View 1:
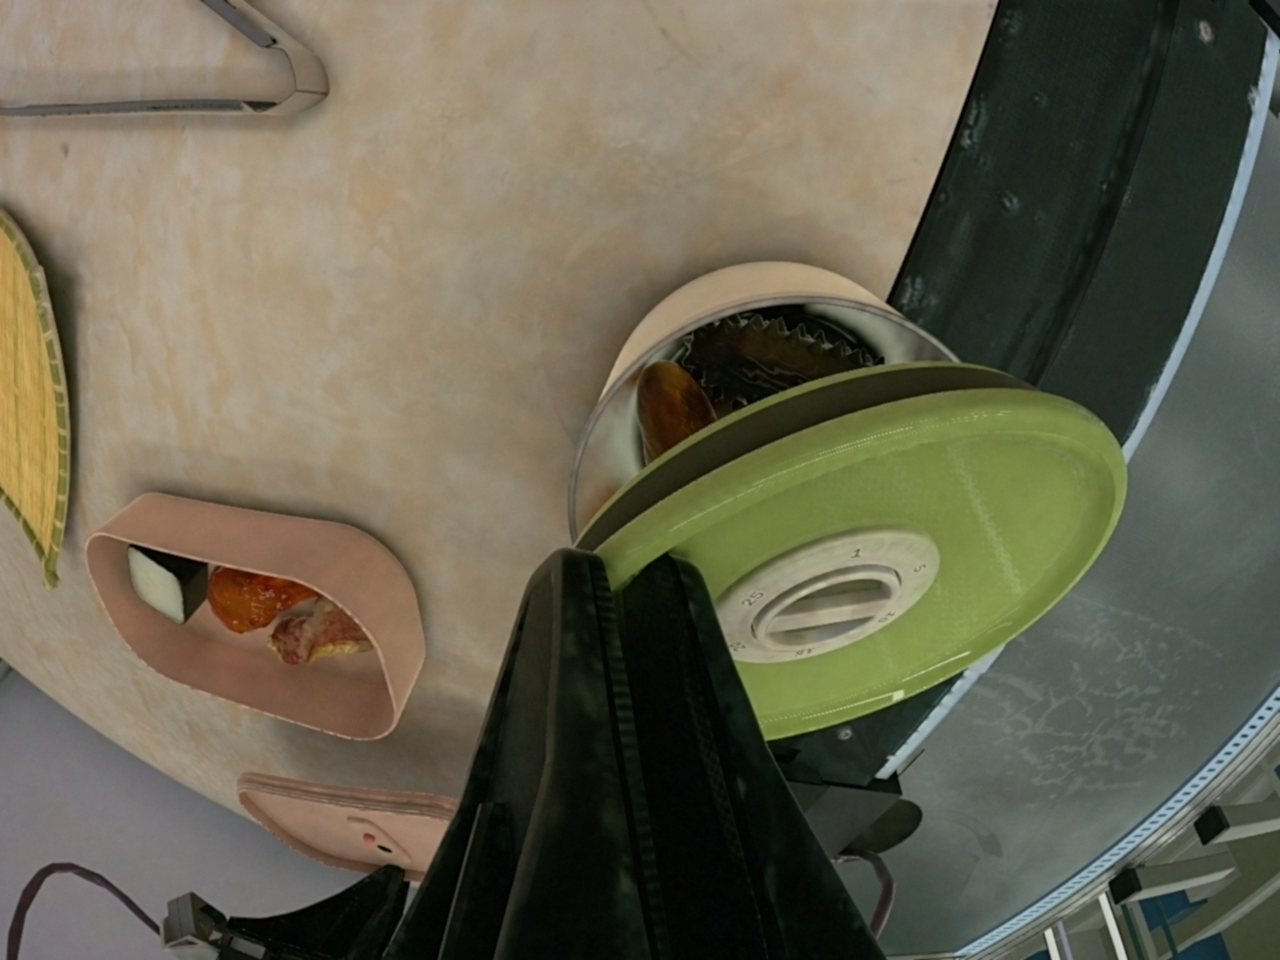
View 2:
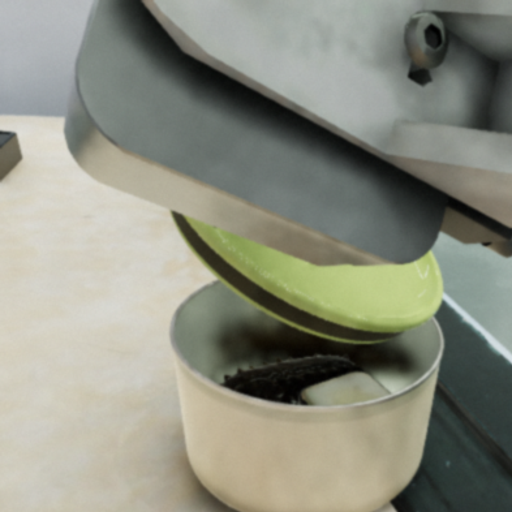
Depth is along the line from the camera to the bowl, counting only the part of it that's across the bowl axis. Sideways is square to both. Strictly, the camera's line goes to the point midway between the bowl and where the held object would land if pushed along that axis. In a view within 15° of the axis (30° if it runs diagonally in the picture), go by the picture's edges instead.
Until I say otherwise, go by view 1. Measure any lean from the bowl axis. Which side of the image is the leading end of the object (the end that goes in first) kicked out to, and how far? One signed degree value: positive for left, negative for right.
4°

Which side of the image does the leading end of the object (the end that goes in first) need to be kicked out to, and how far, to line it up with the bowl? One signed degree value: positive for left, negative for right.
-4°

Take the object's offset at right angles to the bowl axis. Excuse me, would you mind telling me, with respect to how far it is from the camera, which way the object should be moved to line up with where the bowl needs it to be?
Farther from the camera

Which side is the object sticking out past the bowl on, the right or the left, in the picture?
right

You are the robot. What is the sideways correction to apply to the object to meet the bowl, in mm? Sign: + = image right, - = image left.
-4.6 mm

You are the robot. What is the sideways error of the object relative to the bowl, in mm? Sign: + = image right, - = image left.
+4.6 mm

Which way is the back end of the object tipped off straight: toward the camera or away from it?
The back end is tipped away from the camera.

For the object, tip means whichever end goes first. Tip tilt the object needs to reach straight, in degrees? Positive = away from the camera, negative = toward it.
+24°
